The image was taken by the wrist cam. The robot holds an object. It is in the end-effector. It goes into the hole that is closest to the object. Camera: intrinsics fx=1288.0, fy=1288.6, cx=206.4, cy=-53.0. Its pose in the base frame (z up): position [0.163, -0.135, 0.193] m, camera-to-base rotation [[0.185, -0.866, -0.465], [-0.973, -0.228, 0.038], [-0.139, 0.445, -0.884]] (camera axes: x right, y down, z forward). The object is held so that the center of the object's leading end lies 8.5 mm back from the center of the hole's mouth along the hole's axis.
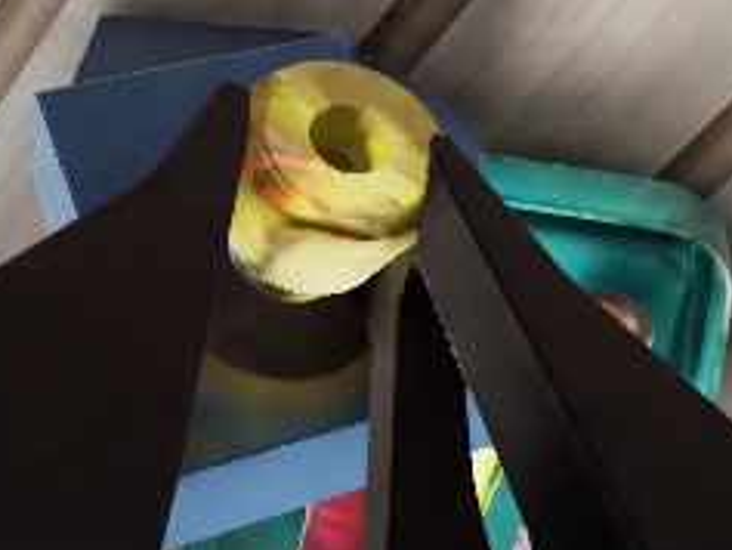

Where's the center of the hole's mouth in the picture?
(280, 278)
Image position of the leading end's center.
(285, 250)
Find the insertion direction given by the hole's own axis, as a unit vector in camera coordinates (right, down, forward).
[-0.11, 0.75, 0.65]
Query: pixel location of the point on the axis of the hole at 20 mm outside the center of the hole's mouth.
(307, 172)
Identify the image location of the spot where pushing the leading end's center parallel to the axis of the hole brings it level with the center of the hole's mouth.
(274, 292)
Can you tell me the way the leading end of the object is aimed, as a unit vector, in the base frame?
[-0.95, 0.11, -0.29]
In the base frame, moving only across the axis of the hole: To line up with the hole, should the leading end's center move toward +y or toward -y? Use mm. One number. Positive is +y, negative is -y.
0
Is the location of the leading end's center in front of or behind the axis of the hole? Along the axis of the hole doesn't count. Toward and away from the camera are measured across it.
in front
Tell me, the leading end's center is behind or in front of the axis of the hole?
in front
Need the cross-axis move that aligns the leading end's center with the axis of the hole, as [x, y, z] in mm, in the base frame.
[0.5, -0.4, -2.1]
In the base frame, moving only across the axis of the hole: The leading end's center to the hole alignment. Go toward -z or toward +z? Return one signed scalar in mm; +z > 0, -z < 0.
-2
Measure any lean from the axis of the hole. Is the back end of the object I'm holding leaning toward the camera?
Yes.
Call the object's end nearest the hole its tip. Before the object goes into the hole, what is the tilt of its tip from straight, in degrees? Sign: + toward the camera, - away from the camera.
-3.2°
